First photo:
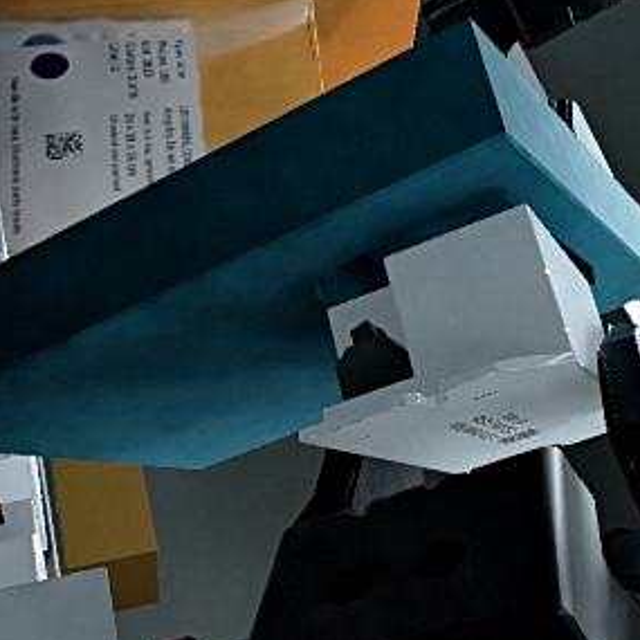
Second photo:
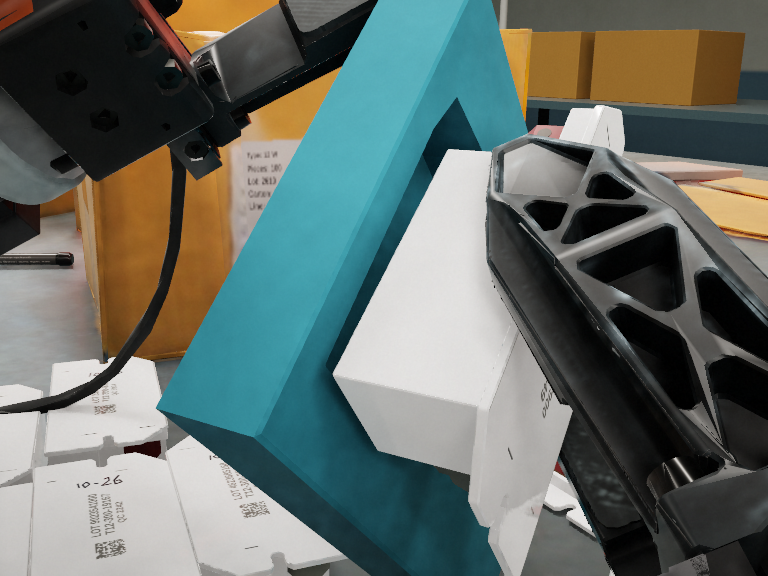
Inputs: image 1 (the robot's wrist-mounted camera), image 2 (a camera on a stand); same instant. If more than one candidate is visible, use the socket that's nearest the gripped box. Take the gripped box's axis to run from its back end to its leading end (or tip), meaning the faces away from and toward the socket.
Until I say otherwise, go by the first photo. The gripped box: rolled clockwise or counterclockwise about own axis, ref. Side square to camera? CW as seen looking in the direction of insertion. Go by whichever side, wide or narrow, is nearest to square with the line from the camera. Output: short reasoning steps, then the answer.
Across its leading end, its midline runs from [368, 330] to [568, 255]
Square to the camera, that would run from [362, 325] to [570, 262]
So it's rolled about 13° counterclockwise
=> counterclockwise
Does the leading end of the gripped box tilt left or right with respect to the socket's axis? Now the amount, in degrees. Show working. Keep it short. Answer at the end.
Leading end at [465, 294]
20 mm back along its center line: [496, 397]
If it were straight, that would be at [495, 397]
The difference has a component of 1.2 px right
At about 5.69 px/mm, that's 1.2 / 5.69 = 0.2 mm
Its back end leans asin(0.2 / 20) = 1° that way, so its leading end points left
=> 1 deg left
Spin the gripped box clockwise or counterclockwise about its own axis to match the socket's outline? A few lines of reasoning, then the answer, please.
Across its leading end, its midline runs from [368, 330] to [568, 255]
Matched to the socket, that would run from [373, 332] to [564, 252]
So it's rolled about 6° clockwise
=> counterclockwise
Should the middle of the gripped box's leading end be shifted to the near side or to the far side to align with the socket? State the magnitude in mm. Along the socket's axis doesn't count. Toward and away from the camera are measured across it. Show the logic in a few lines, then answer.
The first photo: leading end at [465, 294], socket at [465, 284]
The second photo: leading end at [435, 295], socket at [430, 271]
Let g be the gap along the axis, d the offset away from the first photo's camera, and s the offset to the right in the first photo
s ≈ -0.4 mm
In the first photo it looks 1.6 mm out along the axis: 0.94 g + 0.33 d = 1.6
In the second photo it looks 4.2 mm across the axis (down is positive): -0.65 d - 0.76 s = 4.2
Solving: g = 3.8 mm, d = -6.0 mm
=> 6.0 mm to the far side
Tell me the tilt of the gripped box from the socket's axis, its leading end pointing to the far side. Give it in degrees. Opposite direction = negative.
-1
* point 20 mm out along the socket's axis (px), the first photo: [494, 384]
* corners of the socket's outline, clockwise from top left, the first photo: [283, 289], [497, 193], [611, 281], [443, 348]
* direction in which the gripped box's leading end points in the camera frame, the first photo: [-0.26, -0.92, 0.30]
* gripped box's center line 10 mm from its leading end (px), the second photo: [485, 302]
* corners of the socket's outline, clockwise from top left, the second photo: [457, 76], [502, 206], [403, 460], [324, 365]
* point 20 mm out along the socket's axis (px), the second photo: [528, 286]
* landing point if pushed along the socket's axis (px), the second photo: [417, 292]
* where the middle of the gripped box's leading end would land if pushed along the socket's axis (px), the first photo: [460, 275]
